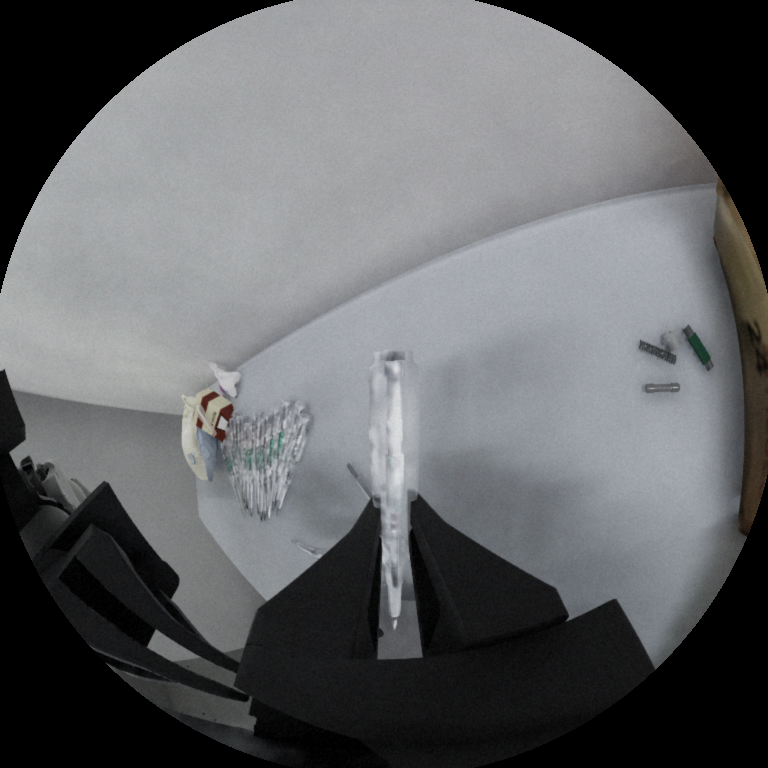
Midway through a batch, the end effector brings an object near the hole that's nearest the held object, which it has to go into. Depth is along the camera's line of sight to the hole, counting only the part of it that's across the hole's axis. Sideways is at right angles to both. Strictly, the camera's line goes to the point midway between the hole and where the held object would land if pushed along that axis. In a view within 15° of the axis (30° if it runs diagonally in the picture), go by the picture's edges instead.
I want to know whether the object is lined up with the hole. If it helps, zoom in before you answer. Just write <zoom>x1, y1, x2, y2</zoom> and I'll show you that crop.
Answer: <zoom>350, 590, 450, 690</zoom>
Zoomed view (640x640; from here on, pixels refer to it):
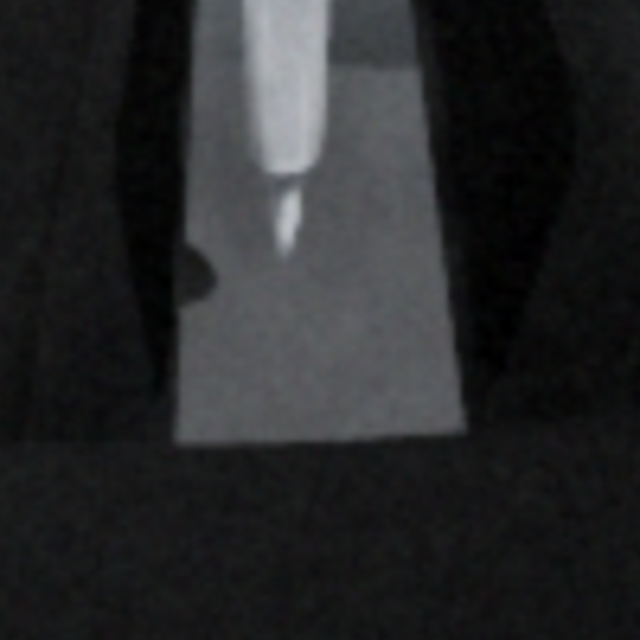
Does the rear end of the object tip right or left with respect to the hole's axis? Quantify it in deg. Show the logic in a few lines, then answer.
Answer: Leading end at (284, 241)
30 mm back along its center line: (285, 58)
If it were straight, that would be at (418, 63)
The difference has a component of 112.4 px left
At about 12.7 px/mm, that's 112.4 / 12.7 = 8.9 mm
Its rear end leans asin(8.9 / 30) = 17° that way, so its leading end points right
Answer: Left, 17°
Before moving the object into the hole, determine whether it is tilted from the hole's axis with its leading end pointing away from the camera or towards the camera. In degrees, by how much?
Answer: Away, 10°
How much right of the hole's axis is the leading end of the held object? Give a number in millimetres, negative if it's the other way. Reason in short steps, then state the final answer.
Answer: Leading end at (284, 241), hole at (177, 273)
Gap along the axis ≈ 9.7 mm
Pushed straight in, it lands at (246, 288)
Its miss has a component of 64.6 px right
Scale that way ≈ 10.84 px/mm
Offset = 64.6 / 10.84 = 6.0 mm
Answer: +6.0
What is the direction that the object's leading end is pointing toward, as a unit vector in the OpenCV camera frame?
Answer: [0.02, 0.99, 0.14]
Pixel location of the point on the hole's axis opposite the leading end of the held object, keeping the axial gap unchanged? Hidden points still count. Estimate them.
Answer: (212, 226)
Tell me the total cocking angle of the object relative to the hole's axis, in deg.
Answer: 20°
